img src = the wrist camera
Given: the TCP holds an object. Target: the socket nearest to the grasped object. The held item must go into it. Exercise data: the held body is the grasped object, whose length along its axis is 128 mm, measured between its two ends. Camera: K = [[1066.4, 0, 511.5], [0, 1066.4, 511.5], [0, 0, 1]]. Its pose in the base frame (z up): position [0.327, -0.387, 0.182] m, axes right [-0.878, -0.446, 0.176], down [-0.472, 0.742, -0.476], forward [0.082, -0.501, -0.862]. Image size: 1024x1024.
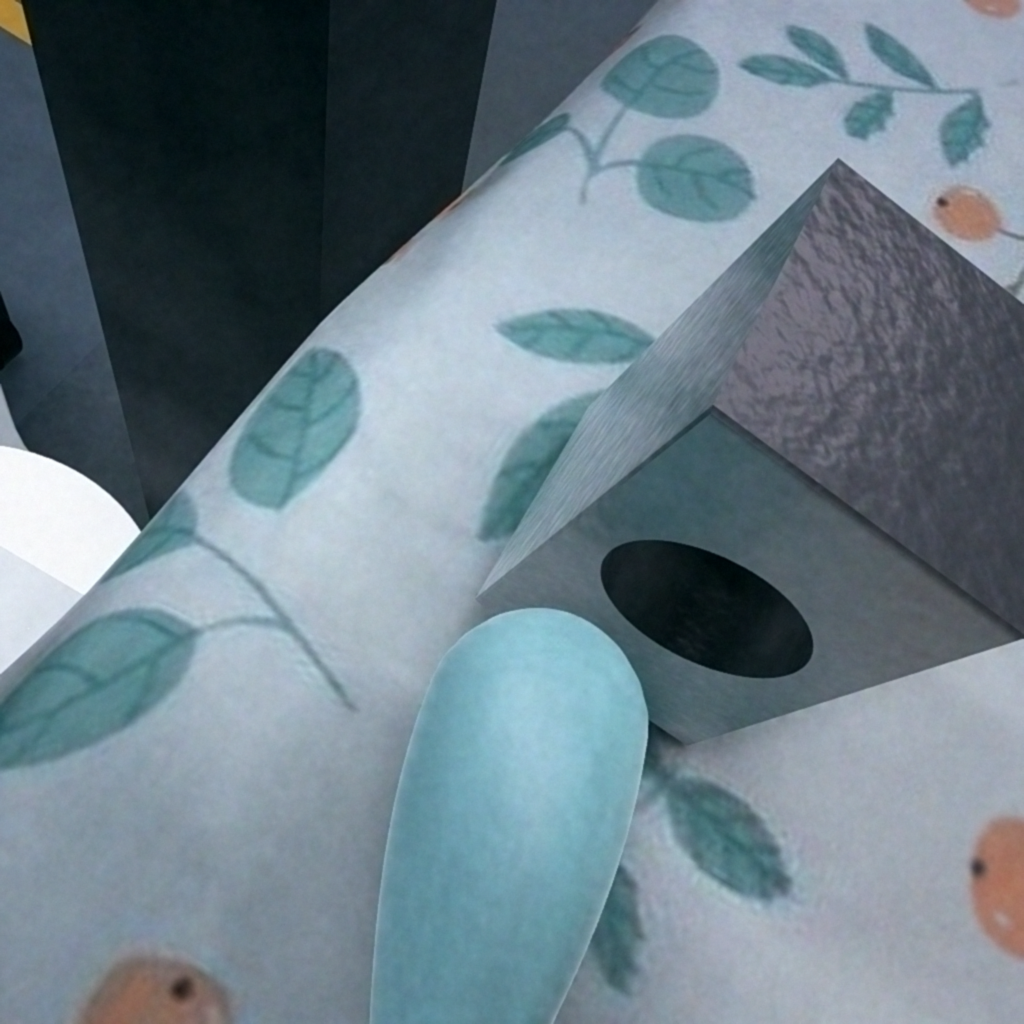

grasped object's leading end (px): (563, 618)
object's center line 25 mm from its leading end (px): (519, 781)
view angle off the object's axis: 67 degrees
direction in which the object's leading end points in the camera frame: [0.27, -0.84, 0.47]
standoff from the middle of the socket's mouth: 9.4 mm
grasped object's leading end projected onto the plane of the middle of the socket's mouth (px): (589, 570)
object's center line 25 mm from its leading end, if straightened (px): (486, 764)
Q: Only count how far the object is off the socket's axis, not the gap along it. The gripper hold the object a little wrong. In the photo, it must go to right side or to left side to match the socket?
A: Right side
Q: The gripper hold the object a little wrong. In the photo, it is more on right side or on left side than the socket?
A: Left side
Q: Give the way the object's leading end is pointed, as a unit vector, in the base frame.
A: [0.20, -0.98, 0.05]
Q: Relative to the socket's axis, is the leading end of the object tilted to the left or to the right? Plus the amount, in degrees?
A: left, 11 degrees
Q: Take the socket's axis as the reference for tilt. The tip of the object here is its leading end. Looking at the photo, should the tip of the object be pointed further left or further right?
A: It should be pointed further right.
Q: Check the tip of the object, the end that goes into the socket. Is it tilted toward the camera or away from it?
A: Toward the camera
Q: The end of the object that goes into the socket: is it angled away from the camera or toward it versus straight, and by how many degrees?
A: Toward the camera, 4°
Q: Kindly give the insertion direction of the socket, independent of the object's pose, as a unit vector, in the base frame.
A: [0.00, -1.00, 0.00]
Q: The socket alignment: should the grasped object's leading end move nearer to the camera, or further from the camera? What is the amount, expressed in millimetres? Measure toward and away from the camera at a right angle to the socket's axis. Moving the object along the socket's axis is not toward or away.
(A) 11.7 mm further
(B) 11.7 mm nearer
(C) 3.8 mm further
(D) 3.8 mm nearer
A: D
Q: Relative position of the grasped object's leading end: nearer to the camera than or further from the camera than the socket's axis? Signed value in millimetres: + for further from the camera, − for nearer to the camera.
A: 3.8
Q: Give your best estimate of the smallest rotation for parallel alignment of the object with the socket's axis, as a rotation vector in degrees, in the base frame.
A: [3, 0, -12]
